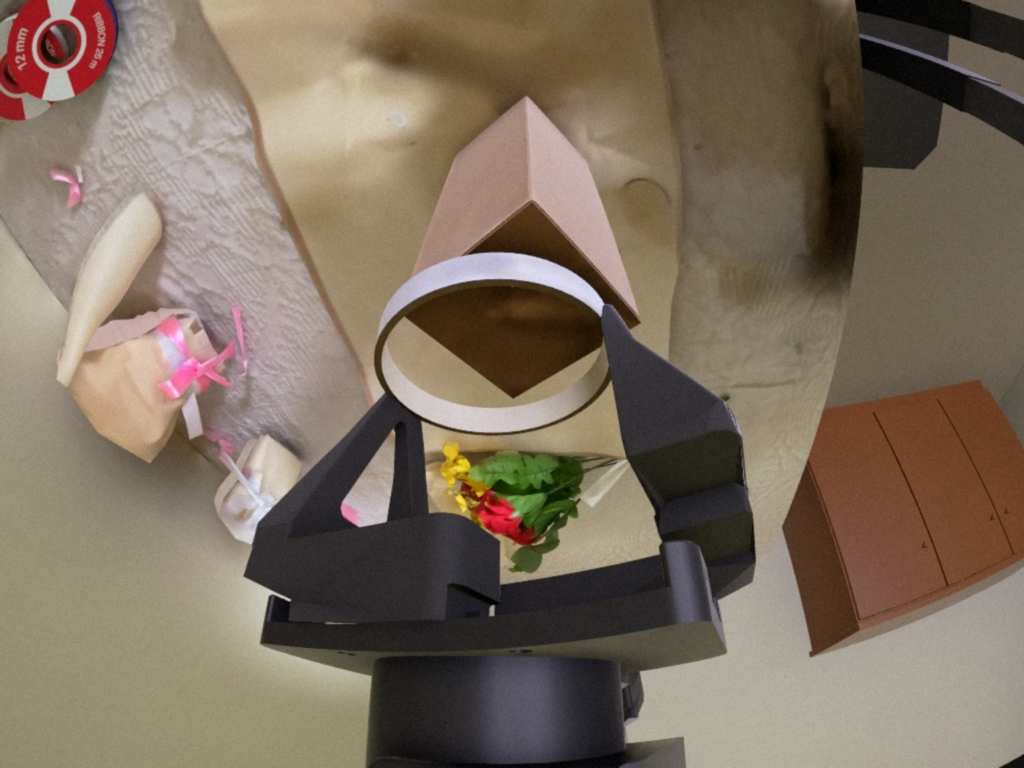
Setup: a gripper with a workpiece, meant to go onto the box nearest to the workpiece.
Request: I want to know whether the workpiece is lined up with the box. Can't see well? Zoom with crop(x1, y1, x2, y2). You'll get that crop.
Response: crop(300, 70, 790, 560)
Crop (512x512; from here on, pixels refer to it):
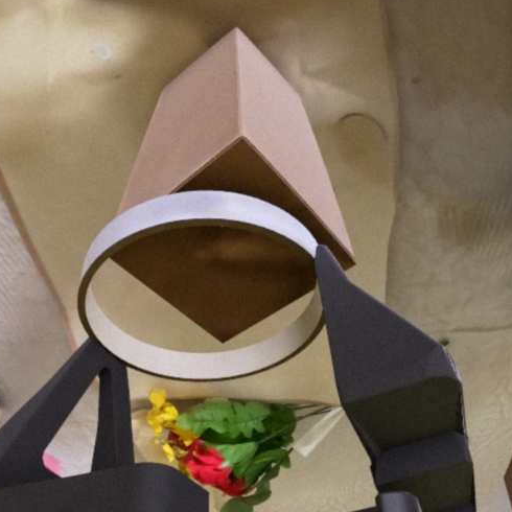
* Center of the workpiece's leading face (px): (203, 289)
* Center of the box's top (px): (231, 257)
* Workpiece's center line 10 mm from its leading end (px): (204, 312)
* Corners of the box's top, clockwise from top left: (102, 253), (242, 136), (358, 264), (222, 344)
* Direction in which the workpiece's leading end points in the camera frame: [-0.04, -0.80, 0.60]
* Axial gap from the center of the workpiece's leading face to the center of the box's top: 9.1 mm
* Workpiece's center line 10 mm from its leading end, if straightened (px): (202, 310)
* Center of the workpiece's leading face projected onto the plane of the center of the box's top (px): (205, 271)
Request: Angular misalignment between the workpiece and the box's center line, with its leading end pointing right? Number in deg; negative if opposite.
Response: -3
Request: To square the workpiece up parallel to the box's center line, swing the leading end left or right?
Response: Right
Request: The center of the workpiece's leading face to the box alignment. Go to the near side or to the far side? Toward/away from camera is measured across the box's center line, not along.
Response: Near side
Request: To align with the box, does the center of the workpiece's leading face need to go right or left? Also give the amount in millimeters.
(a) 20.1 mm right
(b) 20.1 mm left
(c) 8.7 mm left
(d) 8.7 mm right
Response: d
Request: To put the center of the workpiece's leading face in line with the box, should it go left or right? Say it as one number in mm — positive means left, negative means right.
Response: -8.7
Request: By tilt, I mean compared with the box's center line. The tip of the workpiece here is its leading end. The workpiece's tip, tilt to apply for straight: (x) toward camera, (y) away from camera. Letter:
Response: y
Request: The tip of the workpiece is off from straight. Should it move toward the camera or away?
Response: away
